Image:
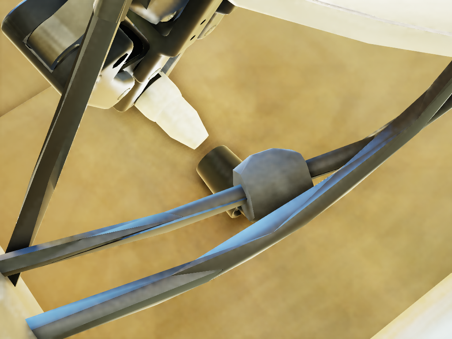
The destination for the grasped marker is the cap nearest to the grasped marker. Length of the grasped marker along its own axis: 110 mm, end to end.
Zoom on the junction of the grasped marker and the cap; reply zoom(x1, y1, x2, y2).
zoom(120, 70, 230, 180)
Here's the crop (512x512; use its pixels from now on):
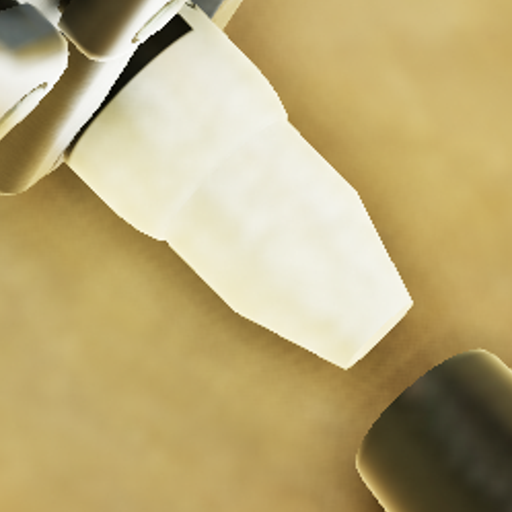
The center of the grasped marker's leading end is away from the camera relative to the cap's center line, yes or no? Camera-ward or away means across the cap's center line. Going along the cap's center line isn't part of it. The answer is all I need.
no
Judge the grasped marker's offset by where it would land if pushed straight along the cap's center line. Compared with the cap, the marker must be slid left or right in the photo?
Left
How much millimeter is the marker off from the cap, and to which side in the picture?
1.5 mm to the right
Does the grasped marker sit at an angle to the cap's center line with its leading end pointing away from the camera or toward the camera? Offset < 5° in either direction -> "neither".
away
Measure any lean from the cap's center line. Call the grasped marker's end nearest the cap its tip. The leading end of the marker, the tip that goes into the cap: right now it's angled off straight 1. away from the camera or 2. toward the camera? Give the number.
1
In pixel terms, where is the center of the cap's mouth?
[425, 413]
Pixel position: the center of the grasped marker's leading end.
[378, 335]
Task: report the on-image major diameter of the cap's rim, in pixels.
172
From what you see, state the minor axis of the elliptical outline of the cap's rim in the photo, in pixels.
54
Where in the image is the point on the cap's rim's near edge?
[406, 393]
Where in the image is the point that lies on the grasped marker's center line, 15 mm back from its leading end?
[254, 209]
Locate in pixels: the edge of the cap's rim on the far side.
[443, 433]
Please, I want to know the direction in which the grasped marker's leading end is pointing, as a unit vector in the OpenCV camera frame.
[0.70, 0.71, -0.04]
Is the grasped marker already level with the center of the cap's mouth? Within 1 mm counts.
no
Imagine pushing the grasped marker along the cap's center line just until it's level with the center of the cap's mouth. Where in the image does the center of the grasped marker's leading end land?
[427, 390]
